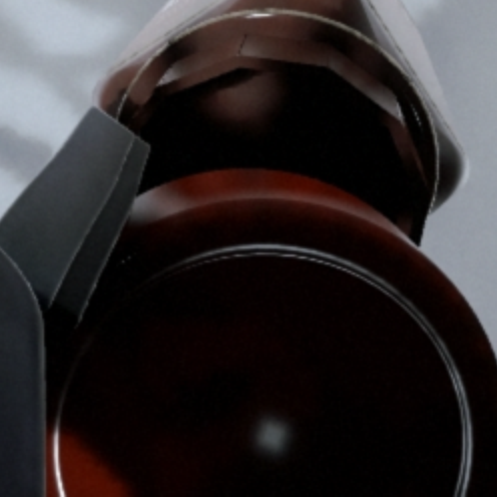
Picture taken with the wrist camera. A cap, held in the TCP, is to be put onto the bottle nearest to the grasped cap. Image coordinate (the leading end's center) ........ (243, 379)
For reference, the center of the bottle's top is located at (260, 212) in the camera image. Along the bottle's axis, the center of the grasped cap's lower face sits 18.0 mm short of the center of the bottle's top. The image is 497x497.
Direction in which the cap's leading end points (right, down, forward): [0.01, -0.12, 0.99]
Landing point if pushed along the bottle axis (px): (257, 289)
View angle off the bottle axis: 26.0 degrees
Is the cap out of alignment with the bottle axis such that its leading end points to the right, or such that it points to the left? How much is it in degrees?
9.4 degrees left
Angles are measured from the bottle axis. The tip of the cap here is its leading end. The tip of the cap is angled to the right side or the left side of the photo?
It is angled to the left side.
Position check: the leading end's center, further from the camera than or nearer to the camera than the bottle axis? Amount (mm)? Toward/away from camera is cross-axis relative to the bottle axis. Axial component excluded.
10 mm further
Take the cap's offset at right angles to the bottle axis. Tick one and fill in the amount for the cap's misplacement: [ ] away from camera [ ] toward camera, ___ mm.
Away from camera, 10 mm
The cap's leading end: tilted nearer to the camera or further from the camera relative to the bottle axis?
Further
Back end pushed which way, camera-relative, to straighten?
Away from the camera.
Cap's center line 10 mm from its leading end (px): (254, 424)
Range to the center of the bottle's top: 10.1 cm
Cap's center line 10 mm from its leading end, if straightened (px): (232, 446)
